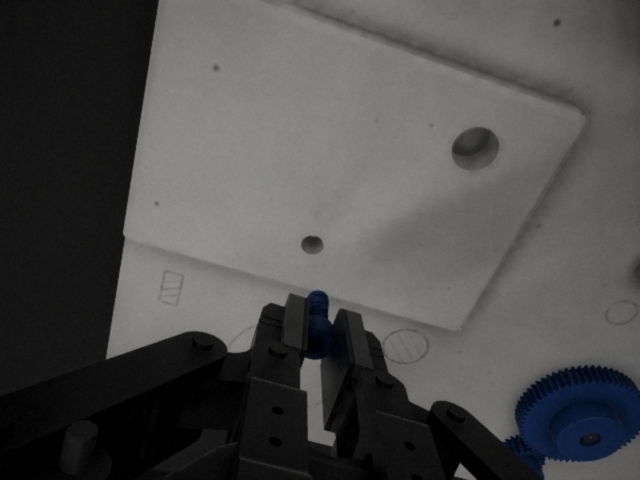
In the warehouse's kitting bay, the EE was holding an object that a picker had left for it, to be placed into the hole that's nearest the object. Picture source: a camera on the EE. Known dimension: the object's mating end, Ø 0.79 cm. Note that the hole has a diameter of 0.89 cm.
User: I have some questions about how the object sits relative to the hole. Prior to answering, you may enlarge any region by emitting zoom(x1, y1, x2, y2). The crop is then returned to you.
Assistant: zoom(220, 200, 390, 370)
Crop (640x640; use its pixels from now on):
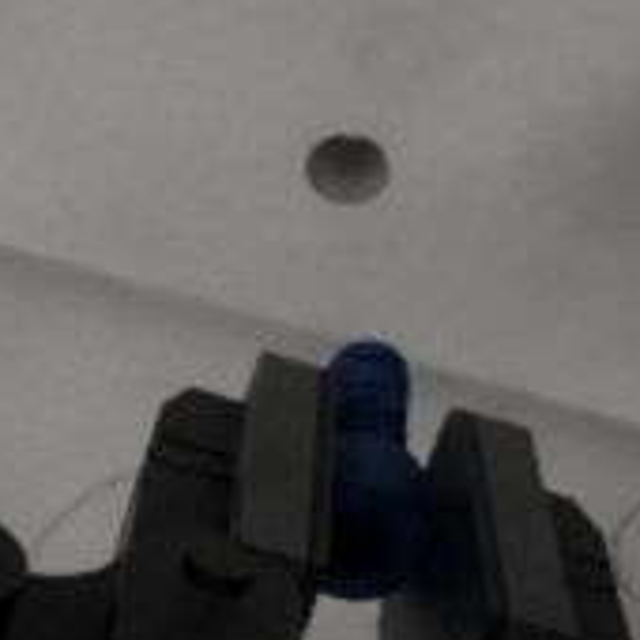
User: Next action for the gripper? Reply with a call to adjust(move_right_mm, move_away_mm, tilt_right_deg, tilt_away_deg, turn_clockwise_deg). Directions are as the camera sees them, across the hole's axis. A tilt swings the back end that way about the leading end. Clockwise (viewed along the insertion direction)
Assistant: adjust(-3.8, -3.4, 1, 8, 0)
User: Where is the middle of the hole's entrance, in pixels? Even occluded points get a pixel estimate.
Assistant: (347, 170)
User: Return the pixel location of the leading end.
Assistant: (369, 375)
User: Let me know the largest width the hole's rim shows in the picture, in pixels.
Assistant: 83
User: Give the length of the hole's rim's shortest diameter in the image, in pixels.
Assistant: 69
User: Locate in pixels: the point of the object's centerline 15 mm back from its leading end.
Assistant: (362, 460)
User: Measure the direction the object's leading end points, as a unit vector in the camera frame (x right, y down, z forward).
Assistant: [0.04, -0.41, 0.91]
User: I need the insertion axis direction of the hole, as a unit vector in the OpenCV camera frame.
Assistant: [0.04, -0.53, 0.85]
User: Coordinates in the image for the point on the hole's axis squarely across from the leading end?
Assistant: (331, 345)
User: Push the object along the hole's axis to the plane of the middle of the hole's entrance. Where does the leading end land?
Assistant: (380, 199)
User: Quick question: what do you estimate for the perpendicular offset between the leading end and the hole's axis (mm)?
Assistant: 5.1
